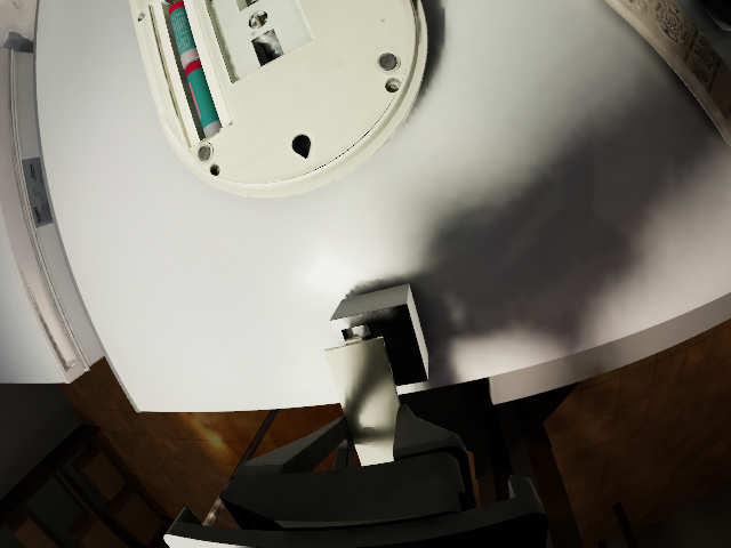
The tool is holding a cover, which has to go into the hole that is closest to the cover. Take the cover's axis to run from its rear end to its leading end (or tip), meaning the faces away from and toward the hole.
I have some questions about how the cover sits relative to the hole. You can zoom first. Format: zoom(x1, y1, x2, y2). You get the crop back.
zoom(270, 270, 390, 390)
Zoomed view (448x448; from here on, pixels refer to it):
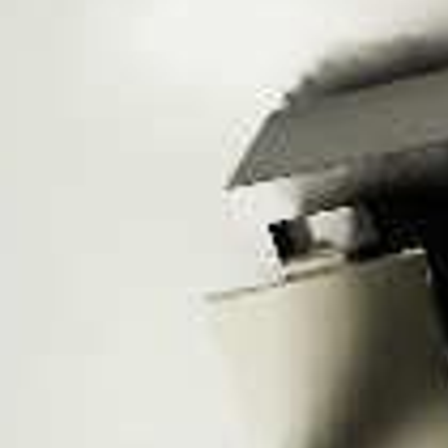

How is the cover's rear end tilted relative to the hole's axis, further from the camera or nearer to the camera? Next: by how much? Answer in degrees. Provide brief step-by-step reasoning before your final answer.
If it were straight, the cover would be seen about 31° from end-on
It's seen about 18° from end-on
Its rear end leans 31 - 18 = 13° nearer to the camera, so its leading end points further from the camera
Answer: 13° nearer

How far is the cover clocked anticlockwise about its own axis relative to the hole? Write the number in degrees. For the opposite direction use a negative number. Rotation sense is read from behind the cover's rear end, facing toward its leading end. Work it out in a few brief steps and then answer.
Across its leading end, its midline runs from [292, 266] to [359, 251]
Matched to the hole, that would run from [292, 267] to [358, 251]
So it's rolled about 1° clockwise
Answer: -1
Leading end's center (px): [325, 259]
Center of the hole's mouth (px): [325, 243]
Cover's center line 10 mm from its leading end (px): [316, 281]
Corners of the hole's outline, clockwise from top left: [266, 223], [364, 203], [385, 264], [287, 282]
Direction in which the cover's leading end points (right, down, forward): [0.10, -0.09, 0.99]
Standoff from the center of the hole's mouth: 7.4 mm
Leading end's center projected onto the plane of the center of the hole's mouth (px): [335, 234]
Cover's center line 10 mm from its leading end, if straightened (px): [311, 295]
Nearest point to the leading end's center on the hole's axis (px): [315, 268]
